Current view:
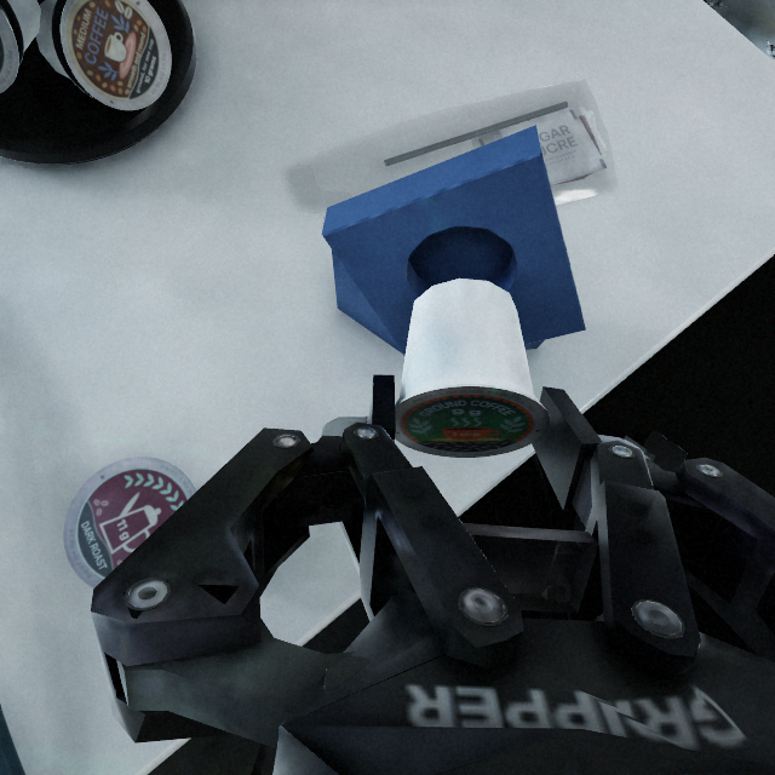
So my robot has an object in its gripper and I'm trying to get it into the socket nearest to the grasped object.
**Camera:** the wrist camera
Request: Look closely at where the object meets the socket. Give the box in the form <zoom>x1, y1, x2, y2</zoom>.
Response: <zoom>320, 190, 610, 480</zoom>
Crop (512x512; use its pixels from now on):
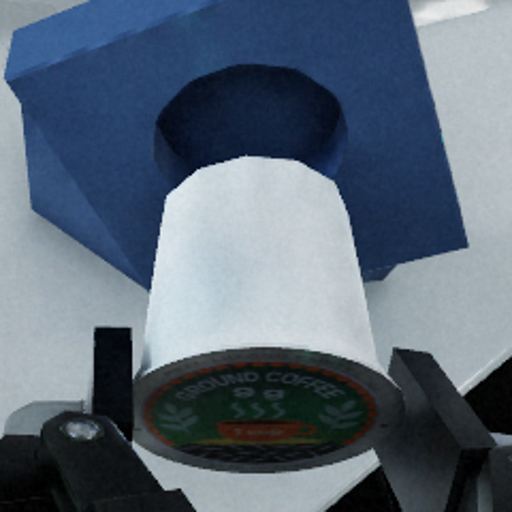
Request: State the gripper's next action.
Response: Tilt the object's rear end 6 degrees toward the viewer, pivoting on its leading end. Move the object 7.4 mm toward the viewer. Then slide it straight in.
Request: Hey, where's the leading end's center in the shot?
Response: (252, 215)
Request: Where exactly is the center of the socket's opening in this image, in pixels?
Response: (249, 145)
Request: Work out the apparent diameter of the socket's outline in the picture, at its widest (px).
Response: 197
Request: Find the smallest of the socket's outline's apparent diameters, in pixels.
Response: 150
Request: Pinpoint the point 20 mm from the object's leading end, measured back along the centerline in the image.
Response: (254, 298)
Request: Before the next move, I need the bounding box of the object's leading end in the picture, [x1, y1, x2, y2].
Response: [161, 153, 346, 268]
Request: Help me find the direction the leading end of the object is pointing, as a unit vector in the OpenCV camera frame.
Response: [0.05, -0.86, 0.50]
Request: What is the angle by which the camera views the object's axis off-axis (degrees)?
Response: 52
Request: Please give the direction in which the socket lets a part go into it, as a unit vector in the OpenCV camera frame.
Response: [0.06, -0.80, 0.59]
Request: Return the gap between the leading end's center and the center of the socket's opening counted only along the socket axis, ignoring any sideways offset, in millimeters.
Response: 12.7
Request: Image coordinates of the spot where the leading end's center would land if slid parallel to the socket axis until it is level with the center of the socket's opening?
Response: (251, 172)
